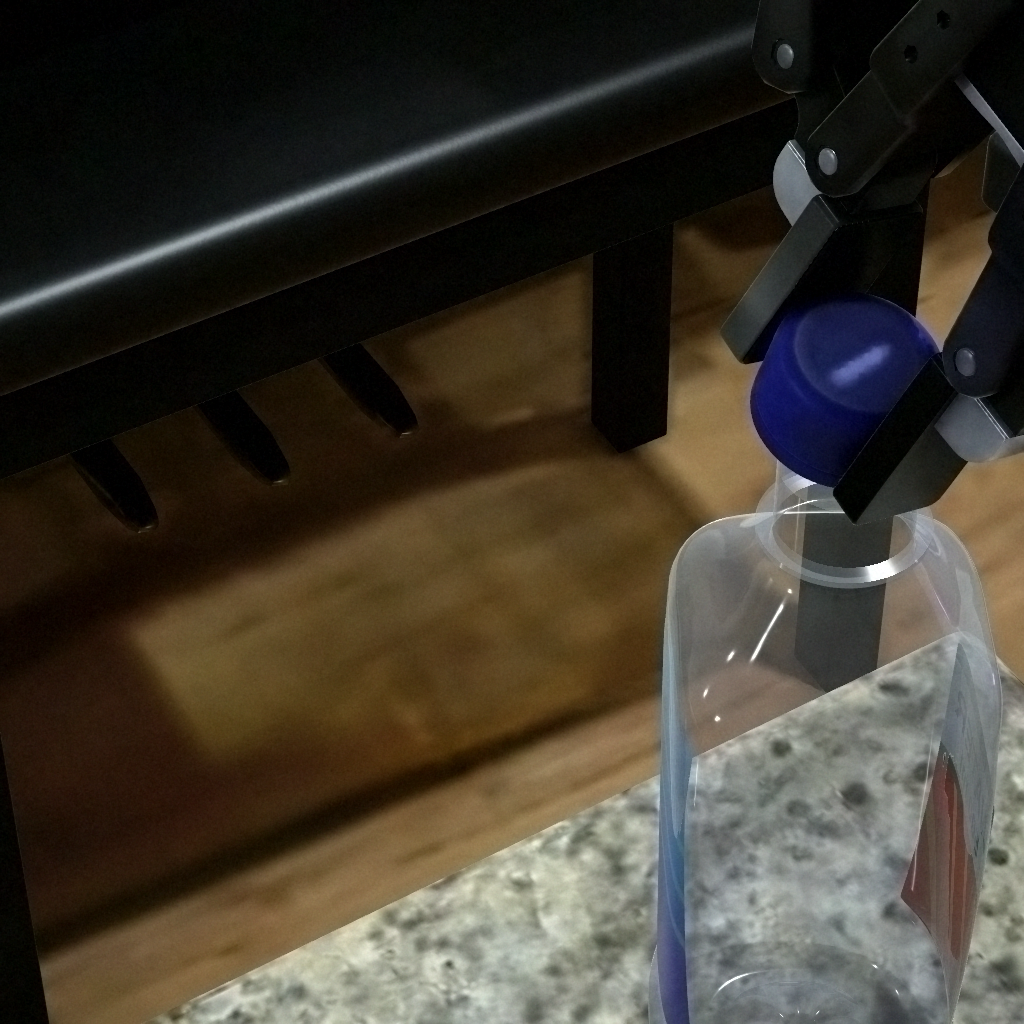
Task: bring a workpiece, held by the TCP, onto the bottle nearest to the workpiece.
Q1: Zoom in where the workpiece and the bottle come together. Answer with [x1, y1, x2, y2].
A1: [660, 290, 960, 590]
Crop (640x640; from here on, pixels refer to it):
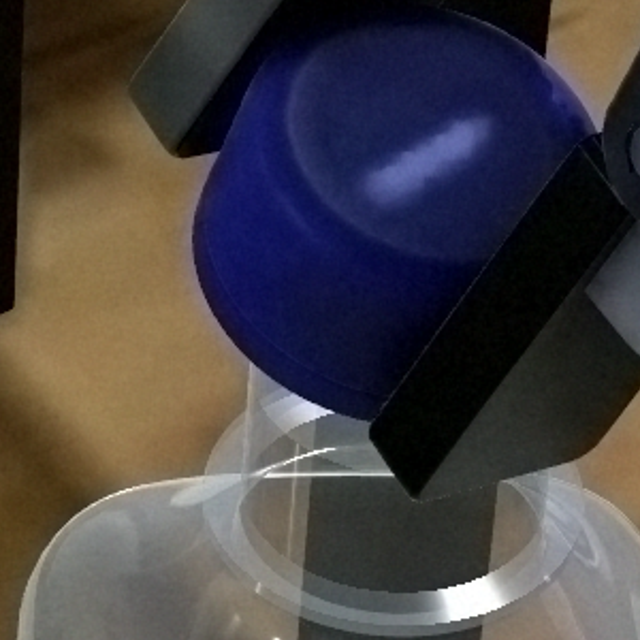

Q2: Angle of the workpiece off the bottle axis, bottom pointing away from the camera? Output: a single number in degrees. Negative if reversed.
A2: 10

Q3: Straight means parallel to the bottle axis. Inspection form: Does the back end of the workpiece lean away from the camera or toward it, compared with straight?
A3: The back end leans 10° toward the camera.

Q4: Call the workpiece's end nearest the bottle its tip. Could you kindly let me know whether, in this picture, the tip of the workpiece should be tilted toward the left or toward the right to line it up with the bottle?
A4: The tip should be tilted toward the right.

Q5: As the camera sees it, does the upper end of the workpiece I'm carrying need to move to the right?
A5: No

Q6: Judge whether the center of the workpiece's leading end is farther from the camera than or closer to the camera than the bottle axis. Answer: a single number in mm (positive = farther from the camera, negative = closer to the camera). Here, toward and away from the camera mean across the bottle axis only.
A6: -2

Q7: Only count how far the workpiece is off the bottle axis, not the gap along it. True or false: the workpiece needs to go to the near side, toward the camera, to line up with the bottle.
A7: False

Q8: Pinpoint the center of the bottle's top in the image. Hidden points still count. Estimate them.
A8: [404, 367]

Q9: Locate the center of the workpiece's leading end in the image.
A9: [376, 270]

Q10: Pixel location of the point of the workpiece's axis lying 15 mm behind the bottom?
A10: [425, 162]

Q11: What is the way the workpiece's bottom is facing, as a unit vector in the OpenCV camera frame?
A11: [-0.18, 0.54, 0.82]

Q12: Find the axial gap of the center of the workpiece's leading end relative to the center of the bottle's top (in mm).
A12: 12 mm

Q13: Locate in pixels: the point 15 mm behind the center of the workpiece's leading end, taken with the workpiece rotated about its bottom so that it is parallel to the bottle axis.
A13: [387, 132]

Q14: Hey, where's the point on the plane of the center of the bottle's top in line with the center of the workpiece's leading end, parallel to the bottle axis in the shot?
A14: [366, 377]

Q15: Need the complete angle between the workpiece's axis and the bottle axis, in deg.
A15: 16 degrees
